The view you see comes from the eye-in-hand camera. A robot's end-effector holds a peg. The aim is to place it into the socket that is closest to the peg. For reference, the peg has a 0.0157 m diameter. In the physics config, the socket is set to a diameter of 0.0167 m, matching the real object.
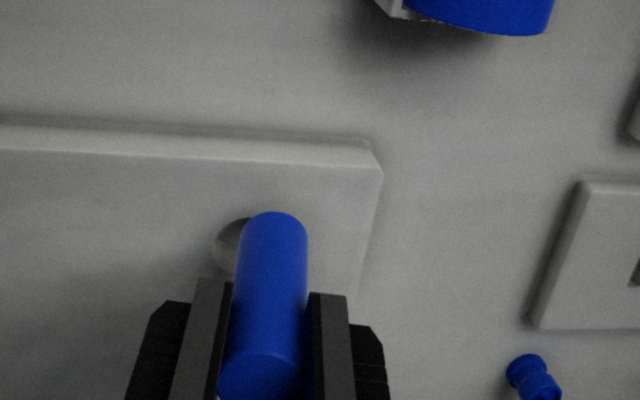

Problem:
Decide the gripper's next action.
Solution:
Tilt the peg's back end 12° to the right and 5° away from the viewer, pivoting on its leading end. Move the peg 7 mm to the left and 8 mm away from the viewer. Then slide it straight in.
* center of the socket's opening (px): [247, 247]
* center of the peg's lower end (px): [274, 240]
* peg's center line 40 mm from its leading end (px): [263, 353]
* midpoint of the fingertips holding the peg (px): [263, 347]
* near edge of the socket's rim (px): [239, 219]
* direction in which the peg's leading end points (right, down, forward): [0.00, -0.48, 0.88]
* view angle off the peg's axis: 32°
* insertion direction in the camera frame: [-0.22, -0.50, 0.84]
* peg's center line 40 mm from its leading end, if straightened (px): [310, 357]
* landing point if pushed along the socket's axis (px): [266, 214]
